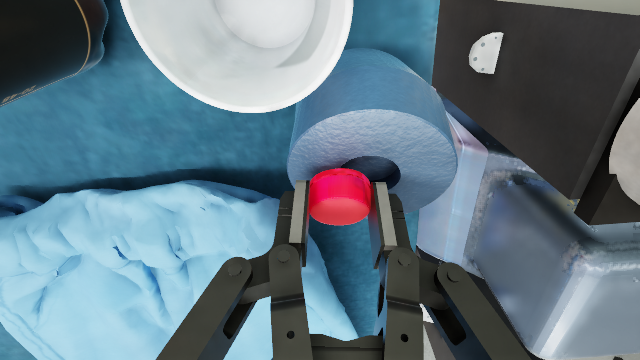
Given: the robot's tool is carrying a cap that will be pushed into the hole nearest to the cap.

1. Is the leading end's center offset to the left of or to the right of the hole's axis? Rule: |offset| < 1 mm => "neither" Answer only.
Left

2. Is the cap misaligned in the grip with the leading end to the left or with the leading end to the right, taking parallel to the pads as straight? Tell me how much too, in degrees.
0 degrees

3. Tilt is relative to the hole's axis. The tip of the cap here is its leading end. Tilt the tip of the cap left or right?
Right

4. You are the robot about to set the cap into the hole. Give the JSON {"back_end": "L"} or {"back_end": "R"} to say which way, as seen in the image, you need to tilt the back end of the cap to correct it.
{"back_end": "L"}

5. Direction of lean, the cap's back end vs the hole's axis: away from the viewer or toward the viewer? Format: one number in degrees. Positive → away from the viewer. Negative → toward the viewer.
5
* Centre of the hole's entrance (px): (368, 176)
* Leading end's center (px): (339, 185)
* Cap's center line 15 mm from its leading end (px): (339, 211)
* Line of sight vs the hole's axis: 51 degrees
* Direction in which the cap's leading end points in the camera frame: [0.03, -0.83, 0.56]
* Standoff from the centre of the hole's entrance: 6.9 mm
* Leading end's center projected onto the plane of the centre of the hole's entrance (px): (340, 175)
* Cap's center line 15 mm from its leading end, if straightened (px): (338, 209)
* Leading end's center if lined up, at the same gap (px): (369, 186)
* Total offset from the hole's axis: 15.3 mm
